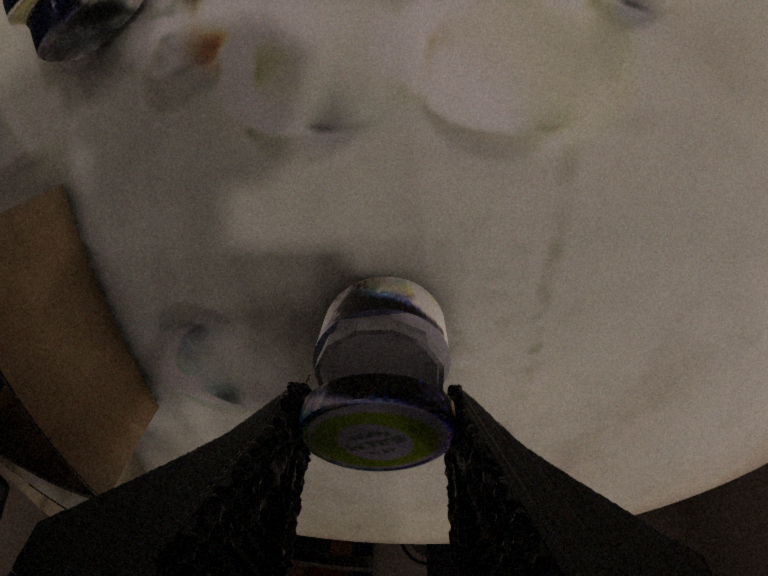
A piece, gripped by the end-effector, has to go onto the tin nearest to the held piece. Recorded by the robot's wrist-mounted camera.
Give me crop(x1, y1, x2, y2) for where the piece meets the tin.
crop(260, 240, 520, 500)
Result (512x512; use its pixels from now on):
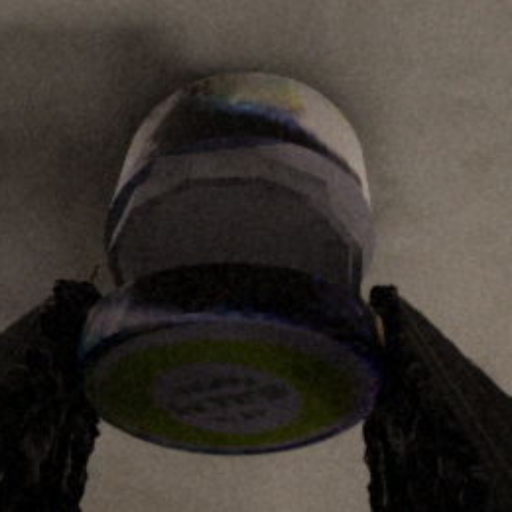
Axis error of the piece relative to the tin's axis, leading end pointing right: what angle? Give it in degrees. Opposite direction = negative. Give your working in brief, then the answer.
Leading end at (230, 354)
10 mm back along its center line: (227, 420)
If it were straight, that would be at (226, 414)
The difference has a component of 2.0 px right
At about 8.05 px/mm, that's 2.0 / 8.05 = 0.2 mm
Its rear end leans asin(0.2 / 10) = 1° that way, so its leading end points left
Answer: -1
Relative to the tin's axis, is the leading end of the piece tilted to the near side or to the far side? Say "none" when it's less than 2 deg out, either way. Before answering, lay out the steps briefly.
Leading end at (230, 354)
10 mm back along its center line: (227, 420)
If it were straight, that would be at (226, 414)
The difference has a component of 6.5 px to the far side
At about 4.36 px/mm, that's 6.5 / 4.36 = 1.5 mm
Its rear end leans asin(1.5 / 10) = 9° that way, so its leading end points to the near side
Answer: Near side
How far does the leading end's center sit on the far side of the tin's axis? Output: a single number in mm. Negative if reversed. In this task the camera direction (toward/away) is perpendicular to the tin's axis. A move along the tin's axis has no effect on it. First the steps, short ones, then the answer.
Leading end at (230, 354), tin at (235, 279)
Gap along the axis ≈ 8.7 mm
Pushed straight on, it lands at (233, 307)
Its miss has a component of 28.8 px to the far side
Scale that way ≈ 4.93 px/mm
Offset = 28.8 / 4.93 = 5.8 mm
Answer: 5.8
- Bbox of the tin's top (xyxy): [110, 176, 363, 358]
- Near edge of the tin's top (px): (242, 175)
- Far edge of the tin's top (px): (229, 359)
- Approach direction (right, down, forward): [0.04, -0.49, 0.87]
